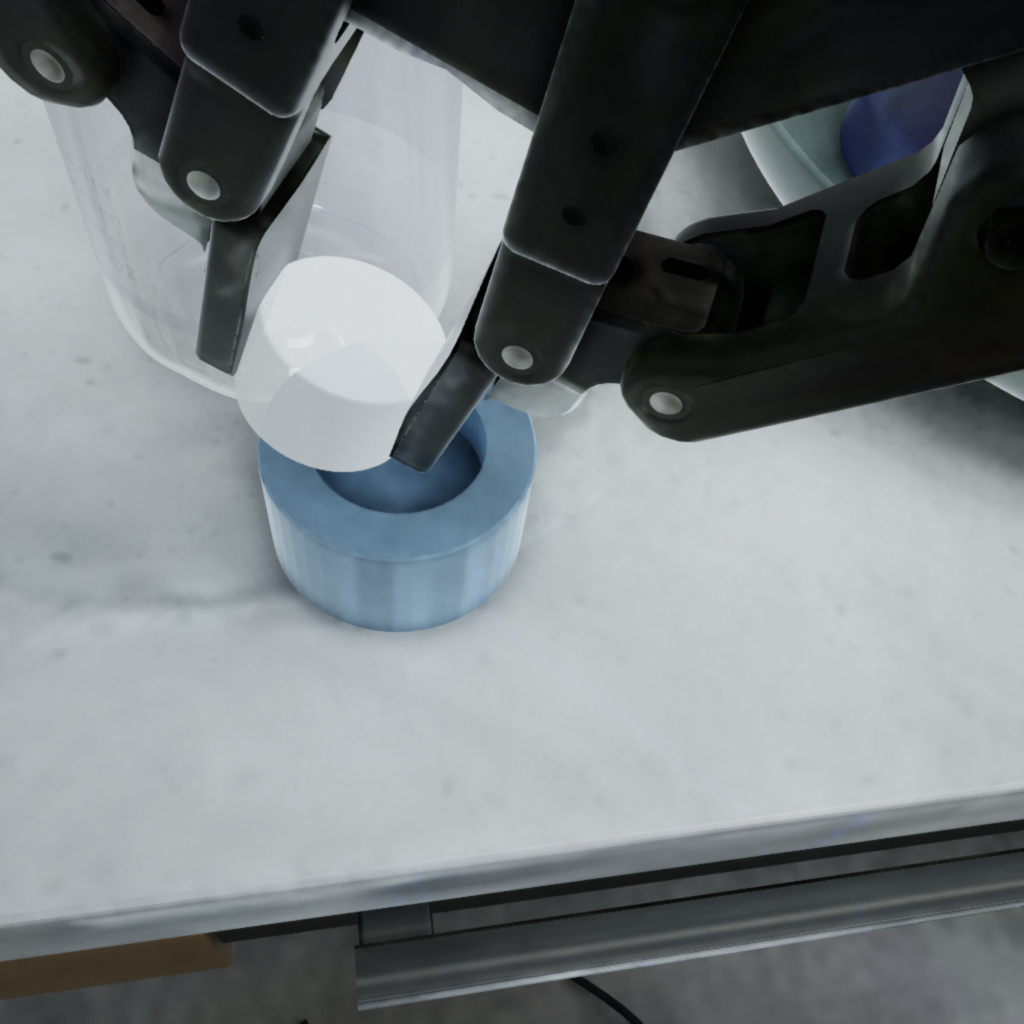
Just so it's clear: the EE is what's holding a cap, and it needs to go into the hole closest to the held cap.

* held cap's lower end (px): (326, 397)
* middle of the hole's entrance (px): (398, 439)
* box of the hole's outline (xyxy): [309, 372, 486, 513]
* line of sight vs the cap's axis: 42.0°
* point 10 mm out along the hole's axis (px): (398, 402)
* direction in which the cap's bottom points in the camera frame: [-0.41, 0.53, 0.75]
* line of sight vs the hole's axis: 37.3°
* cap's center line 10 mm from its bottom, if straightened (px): (322, 356)
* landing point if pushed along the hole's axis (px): (329, 432)

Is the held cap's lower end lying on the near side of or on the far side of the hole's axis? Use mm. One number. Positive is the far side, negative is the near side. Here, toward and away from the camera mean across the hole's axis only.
2

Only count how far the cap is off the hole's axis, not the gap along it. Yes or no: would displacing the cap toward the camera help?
Yes

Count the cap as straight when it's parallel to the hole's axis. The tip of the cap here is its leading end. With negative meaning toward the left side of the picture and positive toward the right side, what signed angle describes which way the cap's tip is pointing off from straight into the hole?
-18.7°
